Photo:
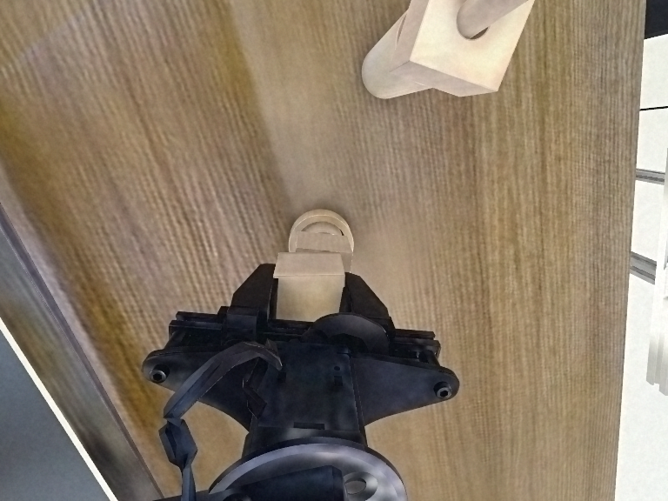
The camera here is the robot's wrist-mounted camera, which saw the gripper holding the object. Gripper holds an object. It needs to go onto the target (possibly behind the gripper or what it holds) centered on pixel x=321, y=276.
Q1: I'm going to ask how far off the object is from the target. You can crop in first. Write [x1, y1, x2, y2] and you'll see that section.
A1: [250, 190, 410, 350]
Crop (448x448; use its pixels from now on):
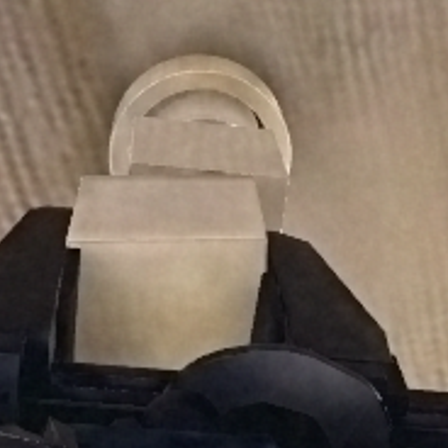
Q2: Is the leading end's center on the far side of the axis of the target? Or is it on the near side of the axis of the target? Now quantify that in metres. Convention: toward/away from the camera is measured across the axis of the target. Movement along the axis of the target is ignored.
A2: 0.000 m
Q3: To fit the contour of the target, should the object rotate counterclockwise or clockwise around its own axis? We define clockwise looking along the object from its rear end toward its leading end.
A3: Clockwise
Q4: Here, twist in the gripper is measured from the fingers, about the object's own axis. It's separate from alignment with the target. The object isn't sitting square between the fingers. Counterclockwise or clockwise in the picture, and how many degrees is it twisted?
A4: Counterclockwise, 6°
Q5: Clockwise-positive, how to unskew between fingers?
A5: +6°
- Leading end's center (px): (169, 248)
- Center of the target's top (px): (201, 243)
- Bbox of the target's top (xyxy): [115, 161, 290, 320]
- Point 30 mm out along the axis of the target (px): (208, 320)
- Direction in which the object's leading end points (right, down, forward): [-0.06, -0.33, 0.94]
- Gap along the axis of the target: 0.002 m
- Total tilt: 1°
